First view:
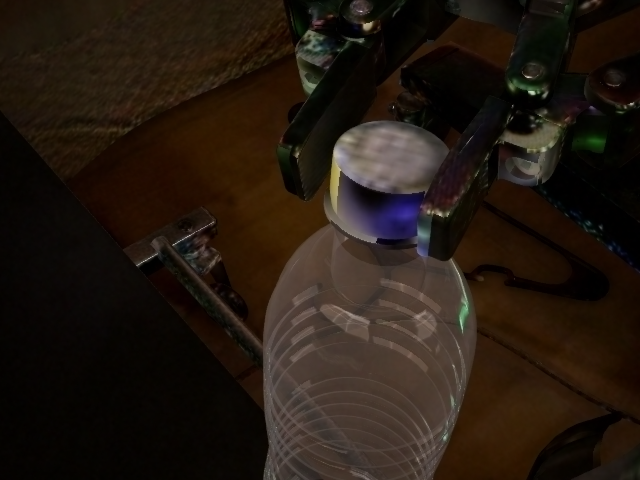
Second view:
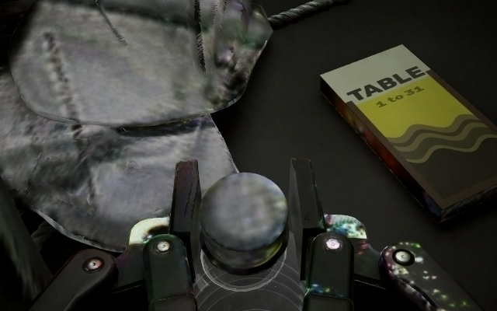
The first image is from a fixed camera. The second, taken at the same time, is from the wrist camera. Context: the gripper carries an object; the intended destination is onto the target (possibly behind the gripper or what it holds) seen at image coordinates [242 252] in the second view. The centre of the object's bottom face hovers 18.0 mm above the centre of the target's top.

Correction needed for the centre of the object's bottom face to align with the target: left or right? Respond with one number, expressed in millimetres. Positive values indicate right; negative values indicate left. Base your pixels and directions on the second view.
-1.3
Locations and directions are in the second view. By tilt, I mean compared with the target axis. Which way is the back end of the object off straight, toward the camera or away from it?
Toward the camera, by 10°.
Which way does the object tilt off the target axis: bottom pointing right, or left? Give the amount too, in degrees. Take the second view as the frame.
left, 3°
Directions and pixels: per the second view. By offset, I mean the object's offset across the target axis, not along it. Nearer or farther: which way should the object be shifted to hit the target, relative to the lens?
Farther
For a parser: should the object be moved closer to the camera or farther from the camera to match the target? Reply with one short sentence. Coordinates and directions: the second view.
It should be moved farther from the camera.
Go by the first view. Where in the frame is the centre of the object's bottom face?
(385, 209)
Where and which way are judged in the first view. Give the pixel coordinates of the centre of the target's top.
(378, 263)
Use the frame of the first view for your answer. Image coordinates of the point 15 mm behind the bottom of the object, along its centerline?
(393, 163)
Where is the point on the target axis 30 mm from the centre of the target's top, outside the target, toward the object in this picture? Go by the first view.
(389, 190)
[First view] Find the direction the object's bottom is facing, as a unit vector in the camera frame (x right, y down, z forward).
[-0.08, 0.74, 0.67]
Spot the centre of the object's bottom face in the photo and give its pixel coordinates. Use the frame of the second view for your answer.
(243, 233)
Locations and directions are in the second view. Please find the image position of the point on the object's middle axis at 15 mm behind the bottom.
(243, 213)
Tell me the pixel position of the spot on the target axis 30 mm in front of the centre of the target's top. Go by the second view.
(236, 205)
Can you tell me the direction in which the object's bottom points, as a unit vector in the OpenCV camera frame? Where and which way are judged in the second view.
[0.00, 0.54, 0.84]
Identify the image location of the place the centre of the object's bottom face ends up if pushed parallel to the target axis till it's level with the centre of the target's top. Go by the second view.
(247, 260)
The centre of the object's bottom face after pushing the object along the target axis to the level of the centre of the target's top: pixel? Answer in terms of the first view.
(379, 252)
